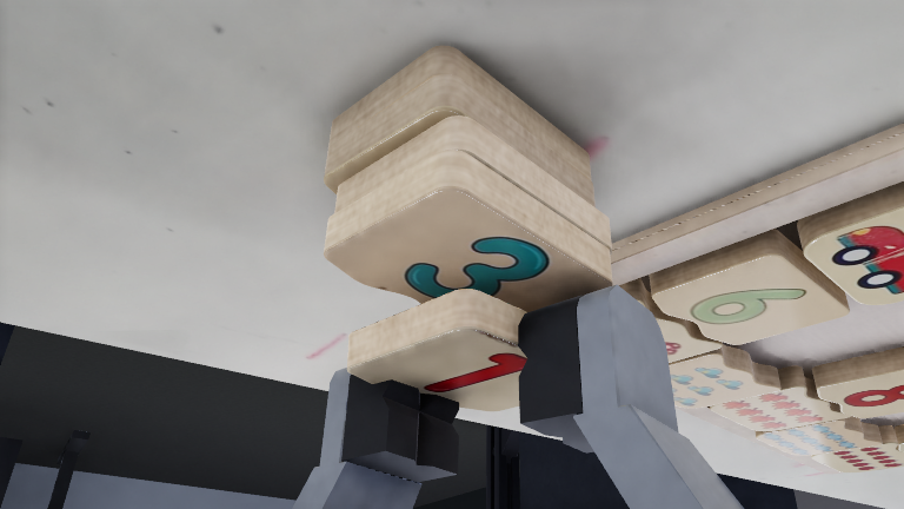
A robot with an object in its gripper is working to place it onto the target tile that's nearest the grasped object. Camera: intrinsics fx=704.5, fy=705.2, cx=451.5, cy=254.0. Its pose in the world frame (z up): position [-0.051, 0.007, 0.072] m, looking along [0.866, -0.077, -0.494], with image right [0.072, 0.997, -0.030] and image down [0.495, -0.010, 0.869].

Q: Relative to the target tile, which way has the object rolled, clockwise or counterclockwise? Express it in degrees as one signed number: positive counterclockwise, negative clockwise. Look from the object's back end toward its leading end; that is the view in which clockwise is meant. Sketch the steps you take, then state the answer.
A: Across its leading end, its midline runs from (416, 363) to (547, 319)
Matched to the target tile, that would run from (417, 364) to (546, 319)
So it's rolled about 1° clockwise
Answer: -1
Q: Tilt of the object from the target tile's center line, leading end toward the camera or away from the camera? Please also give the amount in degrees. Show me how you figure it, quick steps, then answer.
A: If it were straight, the object would be seen about 68° from end-on
It's seen about 70° from end-on
Its back end leans 70 - 68 = 2° away from the camera, so its leading end points toward the camera
Answer: 2 deg toward
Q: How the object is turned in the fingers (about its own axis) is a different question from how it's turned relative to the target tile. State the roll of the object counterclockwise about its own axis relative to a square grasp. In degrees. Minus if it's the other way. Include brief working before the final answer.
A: Across its leading end, its midline runs from (416, 363) to (547, 319)
Square in the fingers, that would run from (411, 361) to (551, 322)
So it's rolled about 5° counterclockwise
Answer: +5
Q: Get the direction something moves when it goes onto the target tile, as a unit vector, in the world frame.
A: [0.00, 0.00, -1.00]
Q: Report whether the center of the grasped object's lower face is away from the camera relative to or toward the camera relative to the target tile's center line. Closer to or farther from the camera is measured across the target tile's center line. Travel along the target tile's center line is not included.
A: Away
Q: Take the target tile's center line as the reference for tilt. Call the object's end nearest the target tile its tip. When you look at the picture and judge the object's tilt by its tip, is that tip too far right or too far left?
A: The tip is too far left.
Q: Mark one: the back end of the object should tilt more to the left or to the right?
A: left
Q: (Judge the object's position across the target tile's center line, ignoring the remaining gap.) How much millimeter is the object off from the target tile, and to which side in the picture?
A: 1.5 mm to the right
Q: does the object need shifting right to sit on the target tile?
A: no
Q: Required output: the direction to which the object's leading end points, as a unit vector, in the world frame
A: [-0.04, -0.04, -1.00]
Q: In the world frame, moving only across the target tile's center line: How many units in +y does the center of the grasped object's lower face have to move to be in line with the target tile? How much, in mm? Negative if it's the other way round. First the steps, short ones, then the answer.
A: Move right ≈ -1.5 mm, along [0.05, 1.00, 0.00]
Move away from the camera ≈ -16.9 mm, along [1.00, -0.05, 0.00]
y: -1.5 × 1.0 + -16.9 × -0.05 = -0.7 mm
Answer: -0.7
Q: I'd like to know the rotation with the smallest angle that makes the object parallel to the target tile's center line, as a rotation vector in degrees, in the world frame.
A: [2, -2, 0]
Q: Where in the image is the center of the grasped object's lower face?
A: (476, 343)
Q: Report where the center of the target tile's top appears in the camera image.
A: (468, 274)
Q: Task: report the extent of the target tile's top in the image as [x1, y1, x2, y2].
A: [329, 191, 609, 330]
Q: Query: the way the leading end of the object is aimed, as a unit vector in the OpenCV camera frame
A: [-0.02, -0.89, 0.46]
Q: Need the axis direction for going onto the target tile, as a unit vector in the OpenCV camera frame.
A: [0.03, -0.87, 0.49]
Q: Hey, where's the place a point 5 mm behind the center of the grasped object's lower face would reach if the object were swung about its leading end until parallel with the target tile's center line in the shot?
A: (476, 372)
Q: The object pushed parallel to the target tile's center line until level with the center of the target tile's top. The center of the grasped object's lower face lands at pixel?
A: (476, 323)
